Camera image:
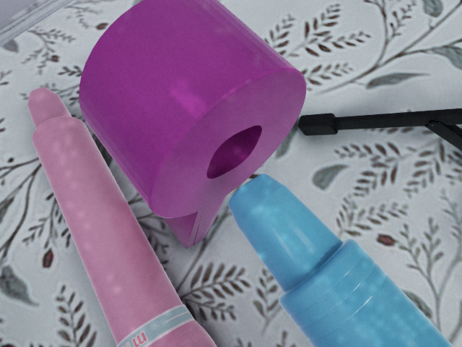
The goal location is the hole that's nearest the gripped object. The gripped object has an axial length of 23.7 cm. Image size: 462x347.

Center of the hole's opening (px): (234, 152)
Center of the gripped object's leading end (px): (245, 188)
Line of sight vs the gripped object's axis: 79.3°
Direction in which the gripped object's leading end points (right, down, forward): [-0.63, -0.74, 0.25]
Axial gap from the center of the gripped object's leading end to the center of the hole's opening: 15.2 mm
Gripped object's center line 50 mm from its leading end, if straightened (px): (350, 305)
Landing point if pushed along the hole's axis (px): (219, 158)
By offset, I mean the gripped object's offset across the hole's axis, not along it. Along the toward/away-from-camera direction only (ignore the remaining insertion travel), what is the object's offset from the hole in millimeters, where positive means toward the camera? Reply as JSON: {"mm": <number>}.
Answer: {"mm": 5.9}
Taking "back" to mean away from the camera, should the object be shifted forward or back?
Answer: back
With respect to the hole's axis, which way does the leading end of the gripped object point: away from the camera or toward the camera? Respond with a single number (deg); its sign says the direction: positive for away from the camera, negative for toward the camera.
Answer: -5.1
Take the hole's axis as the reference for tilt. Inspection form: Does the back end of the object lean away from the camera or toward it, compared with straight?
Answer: The back end leans 5.1° away from the camera.
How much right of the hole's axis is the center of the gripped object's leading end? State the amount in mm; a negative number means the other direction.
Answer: -5.8
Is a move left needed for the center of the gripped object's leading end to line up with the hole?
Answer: No
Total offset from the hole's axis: 8.3 mm
